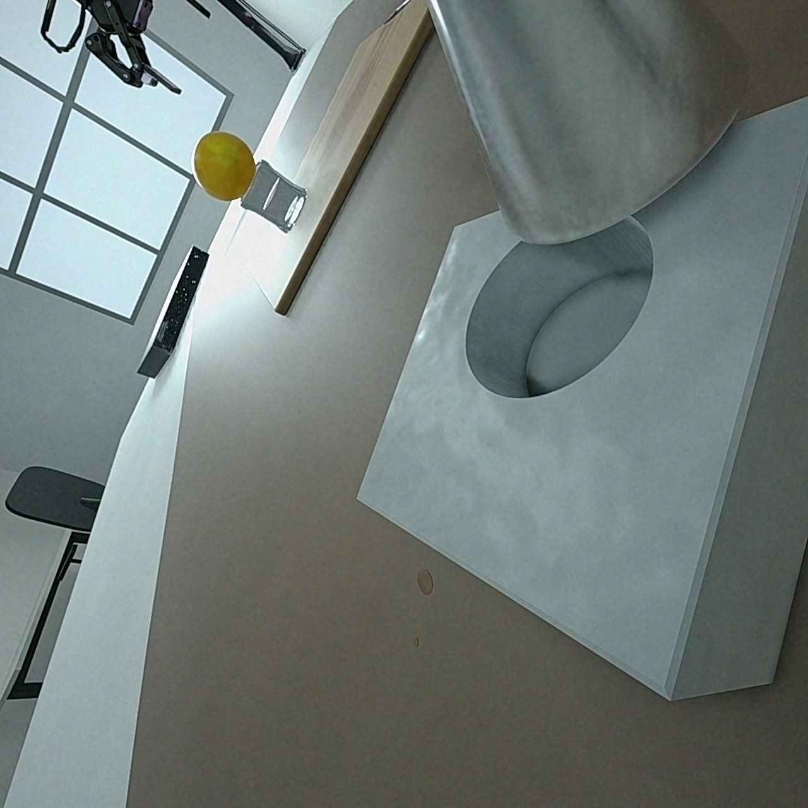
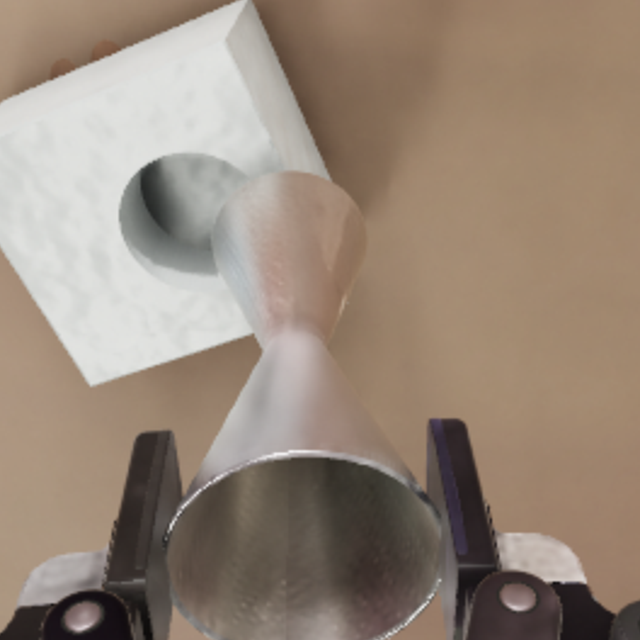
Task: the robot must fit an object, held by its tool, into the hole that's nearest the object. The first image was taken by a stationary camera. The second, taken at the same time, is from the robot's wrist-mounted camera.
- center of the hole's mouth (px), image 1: (542, 302)
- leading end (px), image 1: (603, 148)
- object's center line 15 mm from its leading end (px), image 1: (566, 76)
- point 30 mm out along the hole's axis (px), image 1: (442, 220)
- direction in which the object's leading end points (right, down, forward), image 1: [0.69, 0.43, 0.58]
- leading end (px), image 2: (289, 243)
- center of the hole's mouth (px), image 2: (195, 225)
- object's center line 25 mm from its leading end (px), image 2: (292, 289)
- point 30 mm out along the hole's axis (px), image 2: (173, 277)
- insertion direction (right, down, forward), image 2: [0.07, -0.51, 0.86]
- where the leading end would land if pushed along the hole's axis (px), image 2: (293, 228)
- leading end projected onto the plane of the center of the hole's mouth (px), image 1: (626, 180)
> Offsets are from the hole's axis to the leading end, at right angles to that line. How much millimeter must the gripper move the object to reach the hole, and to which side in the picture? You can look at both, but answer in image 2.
26.3 mm to the left
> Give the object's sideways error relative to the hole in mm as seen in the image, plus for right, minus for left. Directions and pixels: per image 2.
+26.3 mm
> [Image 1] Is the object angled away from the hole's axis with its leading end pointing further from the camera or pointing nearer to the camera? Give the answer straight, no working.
nearer
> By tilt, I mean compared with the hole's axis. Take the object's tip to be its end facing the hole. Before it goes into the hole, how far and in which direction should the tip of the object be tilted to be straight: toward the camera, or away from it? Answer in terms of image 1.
2.5° away from the camera
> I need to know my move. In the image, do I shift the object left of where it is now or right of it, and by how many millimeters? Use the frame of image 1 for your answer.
Left of it, 25.7 mm
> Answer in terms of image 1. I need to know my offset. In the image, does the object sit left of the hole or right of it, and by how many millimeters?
Right of it, 25.7 mm
